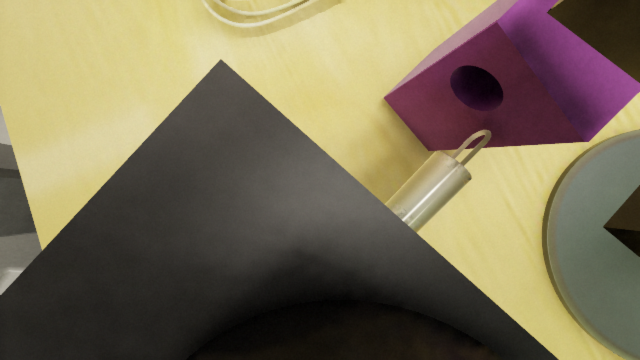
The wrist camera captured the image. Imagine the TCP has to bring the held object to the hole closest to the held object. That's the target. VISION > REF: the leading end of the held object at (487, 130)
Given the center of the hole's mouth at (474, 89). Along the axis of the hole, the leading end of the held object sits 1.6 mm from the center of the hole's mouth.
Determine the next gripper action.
Tilt the held object's tail end 2 degrees up in the image and 10 degrees closer to the camera, pivoting on its leading end. Shift the held object 14.3 mm up in the image and 12.5 mm closer to the camera. Then slide it straight in.

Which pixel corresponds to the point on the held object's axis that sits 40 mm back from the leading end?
(417, 201)

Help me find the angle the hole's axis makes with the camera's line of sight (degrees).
54 degrees

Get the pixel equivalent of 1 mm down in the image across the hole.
2.8

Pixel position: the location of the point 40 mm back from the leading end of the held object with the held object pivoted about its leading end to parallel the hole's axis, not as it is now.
(416, 198)

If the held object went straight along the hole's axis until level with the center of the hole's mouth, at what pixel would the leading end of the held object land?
(489, 127)
